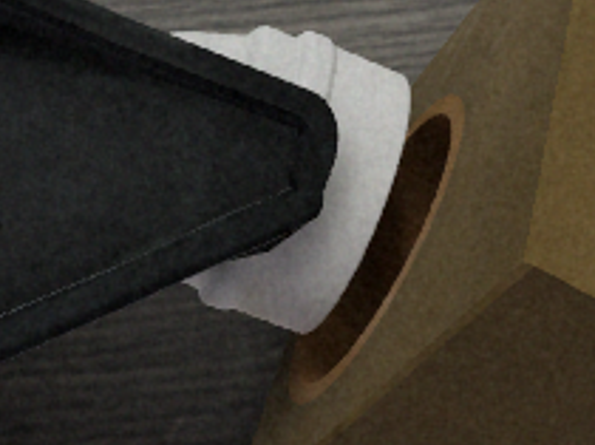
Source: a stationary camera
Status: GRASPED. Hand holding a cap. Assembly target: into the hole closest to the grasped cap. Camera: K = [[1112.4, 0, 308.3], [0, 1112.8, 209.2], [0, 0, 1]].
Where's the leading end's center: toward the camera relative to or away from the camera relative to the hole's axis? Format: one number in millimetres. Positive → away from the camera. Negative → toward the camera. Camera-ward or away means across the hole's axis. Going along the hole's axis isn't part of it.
0.7
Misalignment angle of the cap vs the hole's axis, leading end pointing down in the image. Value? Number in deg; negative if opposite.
-6
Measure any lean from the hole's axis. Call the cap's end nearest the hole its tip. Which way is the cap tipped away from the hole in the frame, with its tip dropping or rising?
rising
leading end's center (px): (350, 204)
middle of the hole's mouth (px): (371, 246)
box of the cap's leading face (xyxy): [296, 75, 411, 334]
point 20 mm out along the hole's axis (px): (226, 170)
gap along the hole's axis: 4.6 mm
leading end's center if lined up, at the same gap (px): (338, 229)
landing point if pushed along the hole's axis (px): (383, 221)
